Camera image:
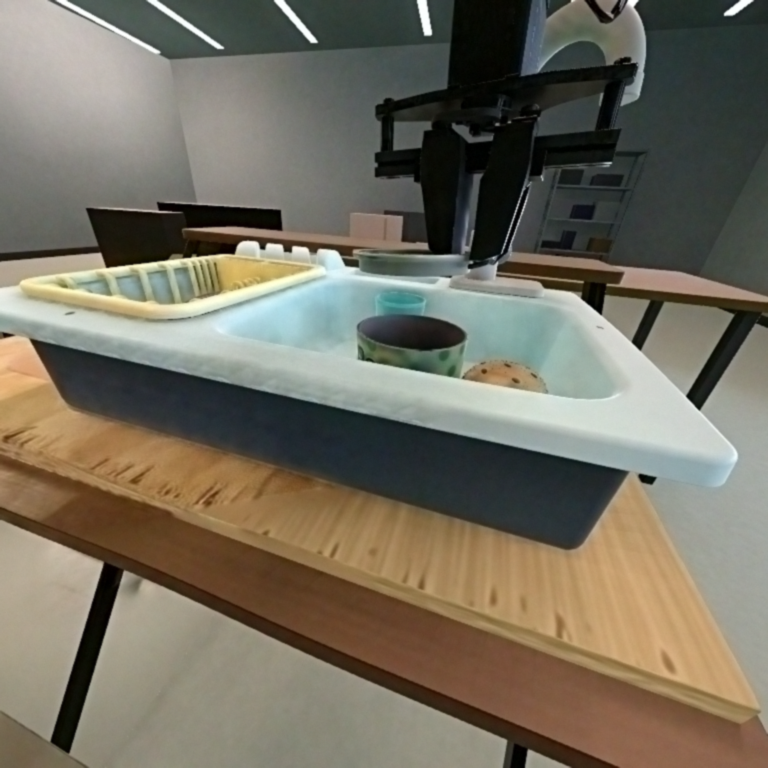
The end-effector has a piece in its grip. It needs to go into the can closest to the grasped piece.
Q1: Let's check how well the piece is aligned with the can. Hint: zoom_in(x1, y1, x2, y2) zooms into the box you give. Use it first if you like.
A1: zoom_in(290, 230, 490, 430)
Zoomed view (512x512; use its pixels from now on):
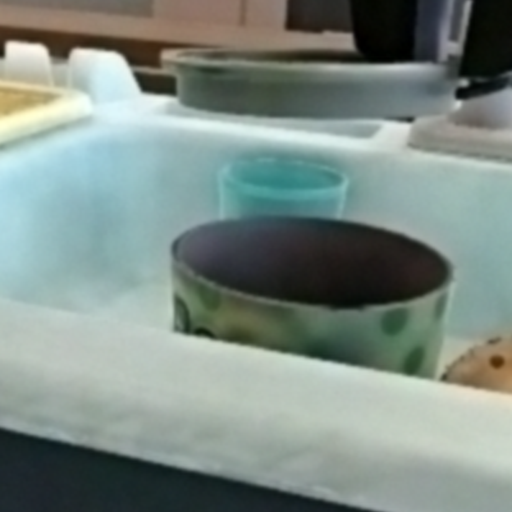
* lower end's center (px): (317, 103)
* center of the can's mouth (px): (312, 255)
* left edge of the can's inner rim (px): (179, 243)
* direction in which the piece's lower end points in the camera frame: [-0.01, 0.90, 0.43]
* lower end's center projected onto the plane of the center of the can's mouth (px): (302, 247)
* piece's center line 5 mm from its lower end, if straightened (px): (319, 77)
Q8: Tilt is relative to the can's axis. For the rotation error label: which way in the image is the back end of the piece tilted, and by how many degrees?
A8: Left, 3°
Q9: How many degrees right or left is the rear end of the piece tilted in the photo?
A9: 3° left.
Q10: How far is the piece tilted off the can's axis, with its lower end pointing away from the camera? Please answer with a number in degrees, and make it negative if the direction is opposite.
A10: -3
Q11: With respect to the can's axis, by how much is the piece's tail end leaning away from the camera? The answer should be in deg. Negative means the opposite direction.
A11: 3
